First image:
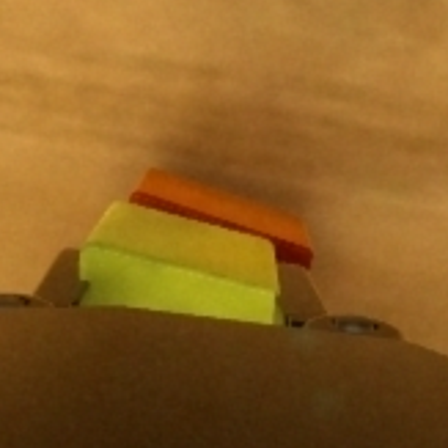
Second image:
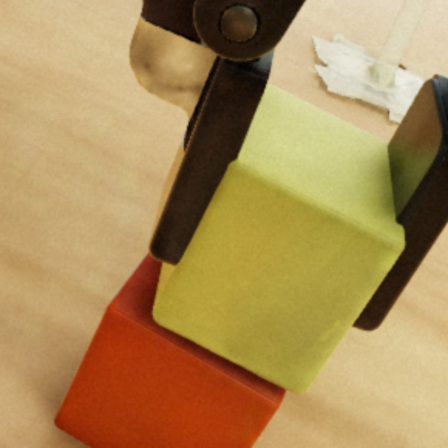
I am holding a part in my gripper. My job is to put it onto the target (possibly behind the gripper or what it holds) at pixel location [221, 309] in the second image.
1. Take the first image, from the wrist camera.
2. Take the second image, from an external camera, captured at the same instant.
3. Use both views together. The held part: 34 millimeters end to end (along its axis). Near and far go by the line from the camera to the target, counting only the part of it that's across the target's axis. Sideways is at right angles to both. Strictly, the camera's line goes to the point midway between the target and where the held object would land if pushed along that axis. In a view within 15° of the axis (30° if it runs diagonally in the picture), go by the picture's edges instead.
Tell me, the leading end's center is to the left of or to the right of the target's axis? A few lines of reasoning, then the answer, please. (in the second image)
Leading end at (233,305), target at (221,309)
Gap along the axis ≈ 1.4 mm
Pushed straight on, it lands at (230,311)
Its miss has a component of 8.5 px to the right
Scale that way ≈ 5.75 px/mm
Offset = 8.5 / 5.75 = 1.5 mm
Final answer: Right
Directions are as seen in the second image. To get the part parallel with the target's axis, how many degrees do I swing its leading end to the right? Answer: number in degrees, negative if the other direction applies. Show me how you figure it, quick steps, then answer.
Leading end at (233,305)
30 mm back along its center line: (307,172)
If it were straight, that would be at (308,175)
The difference has a component of 3.0 px to the left
At about 6.46 px/mm, that's 3.0 / 6.46 = 0.5 mm
Its rear end leans asin(0.5 / 30) = 1° that way, so its leading end points to the right
Final answer: -1
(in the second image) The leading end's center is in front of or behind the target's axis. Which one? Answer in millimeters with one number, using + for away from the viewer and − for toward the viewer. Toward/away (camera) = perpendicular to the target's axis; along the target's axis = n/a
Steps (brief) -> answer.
The second image: leading end at (233,305), target at (221,309)
The first image: leading end at (187,300), target at (197,297)
Let g be the gap along the axis, d the offset away from the second image's camera, and s the offset to the right in the second image
s ≈ 1.5 mm
In the second image it looks 1.6 mm out along the axis: 0.77 g + 0.63 d = 1.6
In the first image it looks 0.9 mm out along the axis: 0.25 g + 0.96 d - 0.15 s = 0.9
Solving: g = 1.4 mm, d = 0.8 mm
Final answer: 0.8
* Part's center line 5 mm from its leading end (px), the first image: (185,309)
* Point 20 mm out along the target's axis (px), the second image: (268,226)
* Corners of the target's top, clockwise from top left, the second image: (170,223), (323,313), (279,409), (105,305)
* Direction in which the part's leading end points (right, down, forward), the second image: [-0.35, 0.72, 0.60]
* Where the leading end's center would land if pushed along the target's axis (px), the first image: (187,298)
